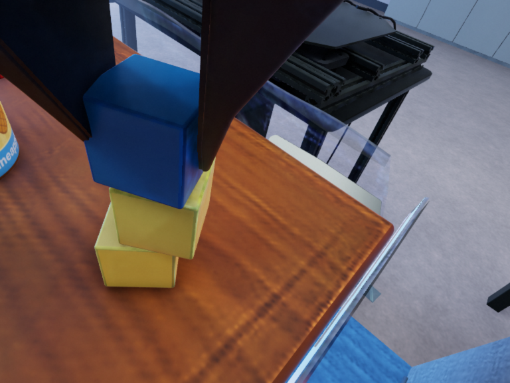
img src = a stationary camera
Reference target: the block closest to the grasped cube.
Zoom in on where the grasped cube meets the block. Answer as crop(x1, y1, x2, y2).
crop(70, 20, 290, 240)
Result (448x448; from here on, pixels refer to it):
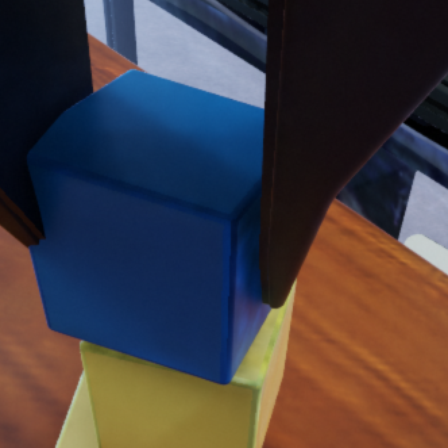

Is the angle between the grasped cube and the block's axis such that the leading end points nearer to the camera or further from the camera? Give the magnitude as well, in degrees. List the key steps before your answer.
Leading end at [182, 300]
20 mm back along its center line: [178, 194]
If it were straight, that would be at [179, 193]
The difference has a component of 1.2 px nearer to the camera
At about 3.81 px/mm, that's 1.2 / 3.81 = 0.3 mm
Its back end leans asin(0.3 / 20) = 1° that way, so its leading end points further from the camera
Answer: Further, 1 degree

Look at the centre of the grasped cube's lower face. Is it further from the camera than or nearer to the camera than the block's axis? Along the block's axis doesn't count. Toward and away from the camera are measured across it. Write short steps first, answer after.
Leading end at [182, 300], block at [199, 304]
Gap along the axis ≈ 3.2 mm
Pushed straight on, it lands at [182, 314]
Its miss has a component of 10.1 px nearer to the camera
Scale that way ≈ 3.93 px/mm
Offset = 10.1 / 3.93 = 2.6 mm
Answer: Nearer

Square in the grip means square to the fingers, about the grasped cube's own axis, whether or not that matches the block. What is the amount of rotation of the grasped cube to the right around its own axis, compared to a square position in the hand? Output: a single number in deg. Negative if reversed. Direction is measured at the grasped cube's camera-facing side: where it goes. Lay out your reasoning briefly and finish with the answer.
Across its leading end, its midline runs from [100, 274] to [264, 326]
Square in the fingers, that would run from [91, 285] to [269, 314]
So it's rolled about 12° to the left
Answer: -12

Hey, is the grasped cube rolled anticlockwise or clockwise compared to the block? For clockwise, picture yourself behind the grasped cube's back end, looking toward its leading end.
Clockwise

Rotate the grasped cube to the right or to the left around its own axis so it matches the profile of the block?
Right
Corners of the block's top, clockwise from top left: [147, 236], [299, 269], [261, 386], [73, 347]
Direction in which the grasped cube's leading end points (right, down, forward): [-0.19, 0.70, 0.69]
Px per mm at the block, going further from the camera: 3.9
